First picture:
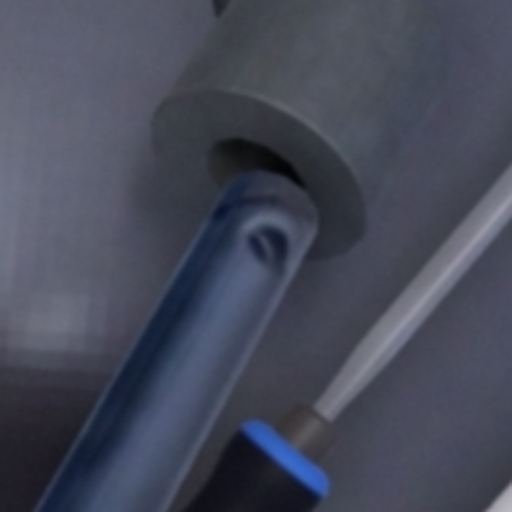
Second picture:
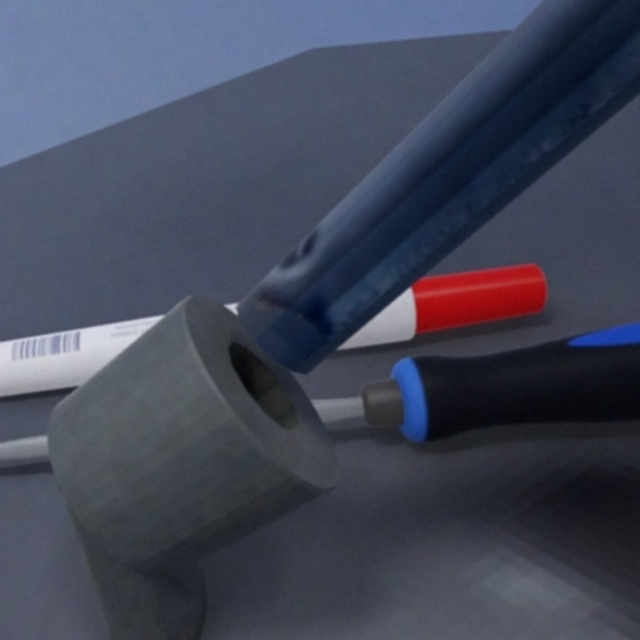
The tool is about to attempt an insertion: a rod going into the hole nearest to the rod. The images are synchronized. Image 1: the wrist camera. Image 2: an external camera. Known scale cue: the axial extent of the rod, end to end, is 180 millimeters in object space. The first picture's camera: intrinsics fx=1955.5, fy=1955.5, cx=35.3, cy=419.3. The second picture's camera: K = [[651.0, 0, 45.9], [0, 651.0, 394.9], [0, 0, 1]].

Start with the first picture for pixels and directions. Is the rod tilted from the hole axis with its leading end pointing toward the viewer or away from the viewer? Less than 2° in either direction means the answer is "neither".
away

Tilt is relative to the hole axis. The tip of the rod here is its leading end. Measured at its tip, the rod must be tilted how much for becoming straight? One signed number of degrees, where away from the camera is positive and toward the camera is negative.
-7°

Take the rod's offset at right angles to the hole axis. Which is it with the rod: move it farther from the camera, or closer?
Move it farther from the camera, 3 mm.

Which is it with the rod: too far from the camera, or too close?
Too close to the camera, 3 mm.

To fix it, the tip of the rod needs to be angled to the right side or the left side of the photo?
It needs to be angled to the right side.

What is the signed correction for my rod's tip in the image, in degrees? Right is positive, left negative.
2°
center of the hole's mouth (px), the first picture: [256, 178]
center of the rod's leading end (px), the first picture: [271, 208]
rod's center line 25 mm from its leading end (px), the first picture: [200, 333]
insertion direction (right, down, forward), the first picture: [0.49, -0.76, 0.43]
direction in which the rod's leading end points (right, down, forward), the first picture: [0.44, -0.72, 0.54]
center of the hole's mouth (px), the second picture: [264, 385]
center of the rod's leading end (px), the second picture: [273, 337]
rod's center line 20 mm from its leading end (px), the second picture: [389, 230]
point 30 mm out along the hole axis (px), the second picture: [467, 247]
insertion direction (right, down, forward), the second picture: [-0.65, 0.55, 0.52]
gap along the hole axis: 5 mm
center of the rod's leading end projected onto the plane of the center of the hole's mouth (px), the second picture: [244, 357]
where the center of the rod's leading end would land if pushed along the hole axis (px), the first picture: [286, 183]

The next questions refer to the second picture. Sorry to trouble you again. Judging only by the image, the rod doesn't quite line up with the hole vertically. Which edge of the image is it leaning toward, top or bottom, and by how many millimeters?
Top, 5 mm

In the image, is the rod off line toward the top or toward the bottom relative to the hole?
Toward the top
